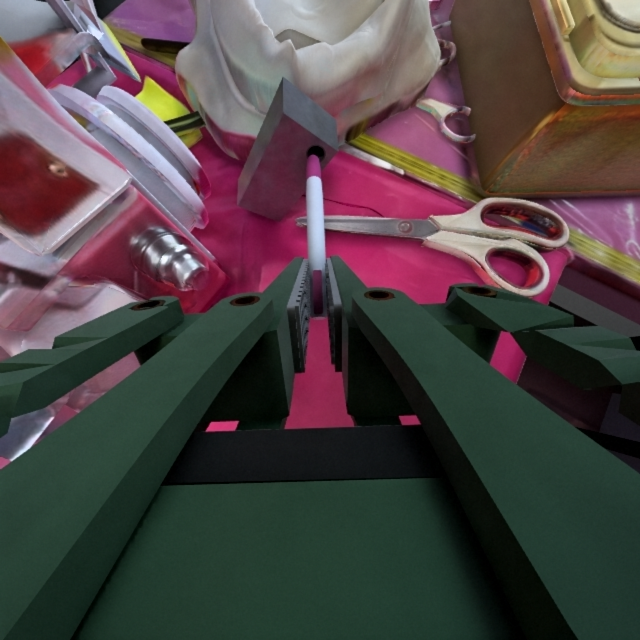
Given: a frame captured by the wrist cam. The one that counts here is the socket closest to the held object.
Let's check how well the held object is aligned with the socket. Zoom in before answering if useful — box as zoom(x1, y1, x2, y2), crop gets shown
zoom(250, 110, 350, 210)
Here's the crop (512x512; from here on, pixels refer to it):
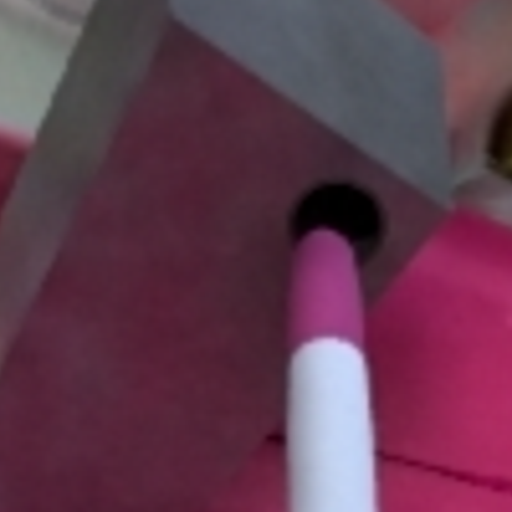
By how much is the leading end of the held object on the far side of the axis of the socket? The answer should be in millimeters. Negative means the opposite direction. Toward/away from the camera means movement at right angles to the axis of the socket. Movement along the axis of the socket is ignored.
-0.2
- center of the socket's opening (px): (337, 227)
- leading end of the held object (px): (322, 245)
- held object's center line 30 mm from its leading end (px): (331, 472)
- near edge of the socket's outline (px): (335, 183)
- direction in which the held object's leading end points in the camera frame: [-0.04, -0.98, 0.21]
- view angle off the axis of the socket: 41 degrees
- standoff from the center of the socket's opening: 2.7 mm
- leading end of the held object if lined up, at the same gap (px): (338, 246)
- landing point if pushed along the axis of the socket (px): (322, 226)
